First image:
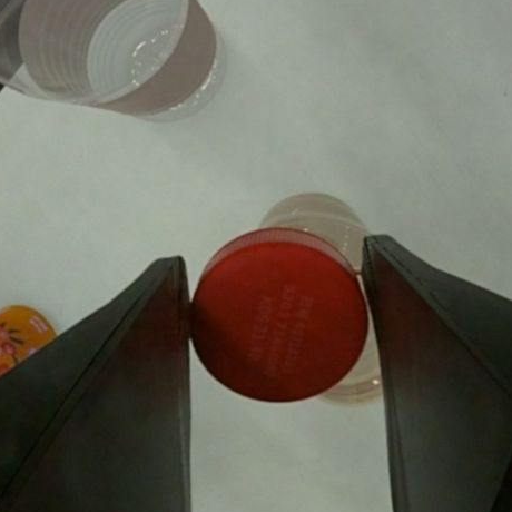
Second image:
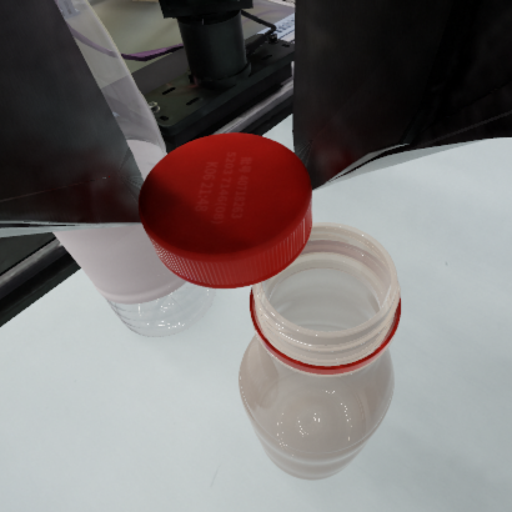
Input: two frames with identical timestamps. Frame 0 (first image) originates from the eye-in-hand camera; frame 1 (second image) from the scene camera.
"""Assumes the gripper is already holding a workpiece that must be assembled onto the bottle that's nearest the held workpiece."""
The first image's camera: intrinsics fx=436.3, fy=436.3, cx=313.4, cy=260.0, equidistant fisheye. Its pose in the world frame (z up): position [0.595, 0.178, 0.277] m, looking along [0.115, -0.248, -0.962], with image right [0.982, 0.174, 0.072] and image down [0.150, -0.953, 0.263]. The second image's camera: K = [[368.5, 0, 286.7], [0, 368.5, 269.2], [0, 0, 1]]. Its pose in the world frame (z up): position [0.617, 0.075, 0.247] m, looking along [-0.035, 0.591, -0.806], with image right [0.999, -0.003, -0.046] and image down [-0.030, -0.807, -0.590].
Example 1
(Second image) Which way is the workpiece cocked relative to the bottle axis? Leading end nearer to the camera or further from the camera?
further
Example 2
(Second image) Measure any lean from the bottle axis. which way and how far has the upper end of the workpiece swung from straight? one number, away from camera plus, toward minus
-3°
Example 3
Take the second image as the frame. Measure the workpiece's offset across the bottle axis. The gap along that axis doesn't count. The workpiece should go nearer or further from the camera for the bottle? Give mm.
Nearer, 14.7 mm.
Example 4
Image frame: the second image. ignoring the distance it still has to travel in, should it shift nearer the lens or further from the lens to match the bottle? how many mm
nearer the lens, 14.7 mm
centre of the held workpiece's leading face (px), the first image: [278, 309]
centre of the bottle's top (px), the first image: [356, 355]
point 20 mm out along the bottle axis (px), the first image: [370, 395]
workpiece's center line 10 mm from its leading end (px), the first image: [278, 328]
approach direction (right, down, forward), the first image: [-0.07, -0.26, 0.96]
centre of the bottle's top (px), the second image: [325, 273]
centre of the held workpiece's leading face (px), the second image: [232, 220]
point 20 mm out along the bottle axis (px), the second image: [329, 214]
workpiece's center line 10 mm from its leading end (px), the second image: [225, 191]
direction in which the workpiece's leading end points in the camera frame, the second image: [0.04, 0.54, 0.84]
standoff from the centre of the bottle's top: 6.2 mm
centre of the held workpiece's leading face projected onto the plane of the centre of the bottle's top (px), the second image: [236, 236]
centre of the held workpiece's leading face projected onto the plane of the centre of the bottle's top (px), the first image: [278, 300]
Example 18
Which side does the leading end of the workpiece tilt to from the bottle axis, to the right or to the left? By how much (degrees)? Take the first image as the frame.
right, 1°
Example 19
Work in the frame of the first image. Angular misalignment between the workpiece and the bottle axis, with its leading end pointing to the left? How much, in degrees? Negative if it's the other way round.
-1
